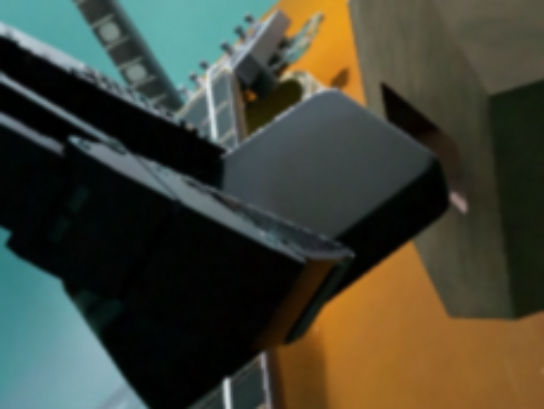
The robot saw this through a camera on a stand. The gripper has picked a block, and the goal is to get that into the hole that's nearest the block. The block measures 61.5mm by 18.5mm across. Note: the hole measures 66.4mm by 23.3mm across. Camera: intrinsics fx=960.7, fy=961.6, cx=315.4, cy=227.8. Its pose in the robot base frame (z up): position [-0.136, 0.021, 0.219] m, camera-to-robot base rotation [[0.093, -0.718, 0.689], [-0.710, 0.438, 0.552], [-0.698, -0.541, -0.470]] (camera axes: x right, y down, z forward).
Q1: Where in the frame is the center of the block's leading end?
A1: (392, 138)
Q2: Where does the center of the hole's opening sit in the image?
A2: (420, 142)
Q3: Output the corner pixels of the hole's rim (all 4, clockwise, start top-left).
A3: (379, 78), (457, 143), (467, 216), (390, 141)
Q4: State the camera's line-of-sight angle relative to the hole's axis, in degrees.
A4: 74°
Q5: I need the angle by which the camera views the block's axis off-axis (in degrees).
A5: 71°
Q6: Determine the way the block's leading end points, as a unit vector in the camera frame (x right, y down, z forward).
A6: [0.79, -0.58, 0.22]
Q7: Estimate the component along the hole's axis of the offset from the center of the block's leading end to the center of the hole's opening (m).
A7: 0.0105 m
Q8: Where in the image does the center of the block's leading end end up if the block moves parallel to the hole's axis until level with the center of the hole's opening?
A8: (424, 128)
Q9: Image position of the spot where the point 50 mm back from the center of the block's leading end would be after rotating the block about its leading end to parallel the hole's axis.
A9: (235, 186)
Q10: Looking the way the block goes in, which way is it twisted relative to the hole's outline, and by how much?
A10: Clockwise, 13°
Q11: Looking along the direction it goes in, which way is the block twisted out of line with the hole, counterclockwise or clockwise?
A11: It's twisted 13° clockwise out of line.
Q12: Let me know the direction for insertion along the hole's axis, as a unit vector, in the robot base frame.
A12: [0.41, -0.71, -0.57]
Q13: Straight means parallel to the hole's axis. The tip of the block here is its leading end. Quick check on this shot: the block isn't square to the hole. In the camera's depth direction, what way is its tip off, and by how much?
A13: Away from the camera, 5°
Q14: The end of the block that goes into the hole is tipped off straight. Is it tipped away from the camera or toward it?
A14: away
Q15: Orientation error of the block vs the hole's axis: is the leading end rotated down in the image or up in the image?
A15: Up
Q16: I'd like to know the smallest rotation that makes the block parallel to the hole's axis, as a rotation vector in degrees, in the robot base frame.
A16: [9, 13, -10]
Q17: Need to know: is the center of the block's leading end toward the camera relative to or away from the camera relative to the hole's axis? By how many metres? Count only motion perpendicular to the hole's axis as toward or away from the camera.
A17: Can't tell exactly from this view: somewhere between 0.0160 m toward and 0.0050 m toward. A closer look or another angle would help.
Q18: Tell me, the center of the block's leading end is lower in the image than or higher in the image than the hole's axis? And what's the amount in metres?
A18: Higher, 0.0036 m
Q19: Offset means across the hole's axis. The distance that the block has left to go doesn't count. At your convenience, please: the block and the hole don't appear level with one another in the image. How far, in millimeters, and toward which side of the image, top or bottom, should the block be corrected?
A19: Toward the bottom, 3.6 mm
